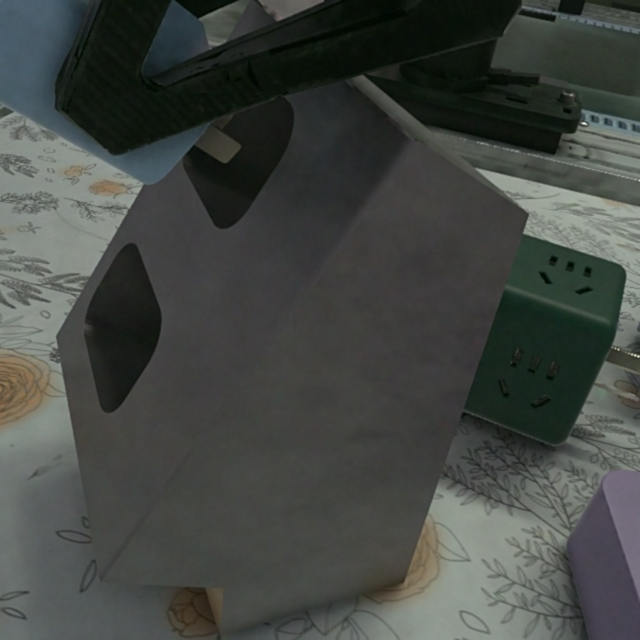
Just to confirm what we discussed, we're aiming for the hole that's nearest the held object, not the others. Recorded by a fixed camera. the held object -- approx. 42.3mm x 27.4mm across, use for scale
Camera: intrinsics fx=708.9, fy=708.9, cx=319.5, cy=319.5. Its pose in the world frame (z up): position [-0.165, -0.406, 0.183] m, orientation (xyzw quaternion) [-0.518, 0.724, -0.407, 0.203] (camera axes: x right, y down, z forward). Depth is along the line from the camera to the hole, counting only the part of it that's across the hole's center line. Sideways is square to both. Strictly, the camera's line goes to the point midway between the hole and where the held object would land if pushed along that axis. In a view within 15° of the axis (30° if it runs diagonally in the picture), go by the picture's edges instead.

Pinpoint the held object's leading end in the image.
(229, 138)
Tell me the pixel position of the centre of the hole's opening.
(232, 139)
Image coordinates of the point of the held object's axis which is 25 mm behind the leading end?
(139, 77)
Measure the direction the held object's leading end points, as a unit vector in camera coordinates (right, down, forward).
[0.68, 0.35, 0.64]
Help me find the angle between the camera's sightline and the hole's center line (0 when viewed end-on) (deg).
64
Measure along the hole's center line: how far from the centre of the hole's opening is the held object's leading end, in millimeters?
0.6 mm
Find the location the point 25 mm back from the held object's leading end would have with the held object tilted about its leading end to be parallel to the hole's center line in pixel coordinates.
(134, 87)
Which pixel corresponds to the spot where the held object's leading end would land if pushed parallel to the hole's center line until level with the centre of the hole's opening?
(232, 139)
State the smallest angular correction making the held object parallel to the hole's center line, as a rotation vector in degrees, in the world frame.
[-6, 0, 0]
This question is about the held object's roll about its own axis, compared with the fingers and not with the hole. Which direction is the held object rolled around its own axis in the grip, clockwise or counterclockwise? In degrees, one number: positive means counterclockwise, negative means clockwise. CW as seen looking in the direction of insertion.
-13
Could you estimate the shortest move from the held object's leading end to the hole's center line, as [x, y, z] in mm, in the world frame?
[-0.1, 0.0, 0.0]
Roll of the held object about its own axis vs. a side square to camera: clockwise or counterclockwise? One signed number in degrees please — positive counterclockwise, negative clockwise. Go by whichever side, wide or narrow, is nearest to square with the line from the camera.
-23
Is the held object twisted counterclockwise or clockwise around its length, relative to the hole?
Clockwise
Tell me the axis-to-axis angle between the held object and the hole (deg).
6
